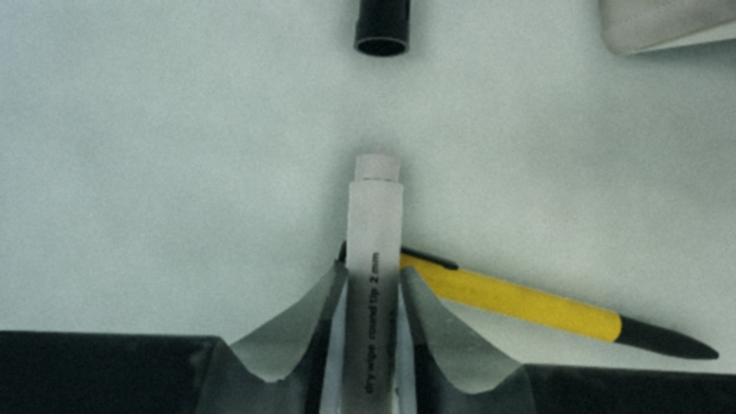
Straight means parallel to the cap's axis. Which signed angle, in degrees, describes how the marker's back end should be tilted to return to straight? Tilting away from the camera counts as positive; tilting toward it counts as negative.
+6.3°

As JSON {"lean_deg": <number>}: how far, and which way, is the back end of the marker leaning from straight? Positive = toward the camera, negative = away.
{"lean_deg": 6.3}

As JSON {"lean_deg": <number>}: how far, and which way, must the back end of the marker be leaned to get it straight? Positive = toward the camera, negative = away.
{"lean_deg": -6.3}

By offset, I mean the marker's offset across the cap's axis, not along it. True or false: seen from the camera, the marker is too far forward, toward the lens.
False
